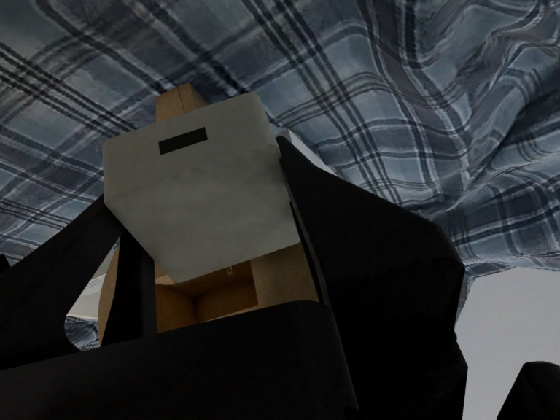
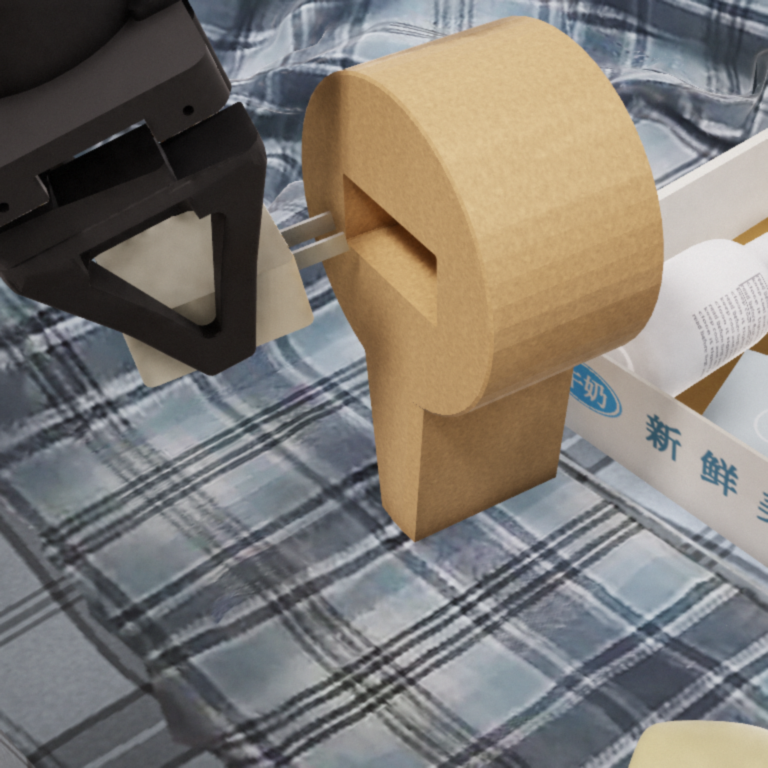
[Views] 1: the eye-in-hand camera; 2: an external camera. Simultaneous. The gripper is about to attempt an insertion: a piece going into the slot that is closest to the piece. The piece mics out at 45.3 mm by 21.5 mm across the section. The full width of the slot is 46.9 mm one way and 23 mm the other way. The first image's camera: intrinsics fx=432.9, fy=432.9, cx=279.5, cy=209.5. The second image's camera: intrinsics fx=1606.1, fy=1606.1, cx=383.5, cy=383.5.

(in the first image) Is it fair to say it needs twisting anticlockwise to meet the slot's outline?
No

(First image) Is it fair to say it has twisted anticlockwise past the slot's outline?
Yes

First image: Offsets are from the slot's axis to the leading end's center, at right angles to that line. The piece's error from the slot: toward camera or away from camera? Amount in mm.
Toward camera, 13.9 mm.

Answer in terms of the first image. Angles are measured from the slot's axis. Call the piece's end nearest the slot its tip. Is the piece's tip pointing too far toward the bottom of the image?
Yes

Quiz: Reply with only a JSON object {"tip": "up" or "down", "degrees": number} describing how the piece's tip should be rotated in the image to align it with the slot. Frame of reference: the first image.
{"tip": "up", "degrees": 16}

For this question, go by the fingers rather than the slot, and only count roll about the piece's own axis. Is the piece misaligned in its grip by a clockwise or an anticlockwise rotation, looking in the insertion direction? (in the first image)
Anticlockwise

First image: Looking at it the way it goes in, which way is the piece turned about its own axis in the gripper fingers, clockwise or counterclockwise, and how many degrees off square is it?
6° counterclockwise

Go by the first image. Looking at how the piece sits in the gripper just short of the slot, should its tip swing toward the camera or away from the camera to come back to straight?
Its tip should swing 3° toward the camera.

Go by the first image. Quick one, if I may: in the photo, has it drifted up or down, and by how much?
Up, 18.5 mm

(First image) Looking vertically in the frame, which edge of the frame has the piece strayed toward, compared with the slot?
The top edge
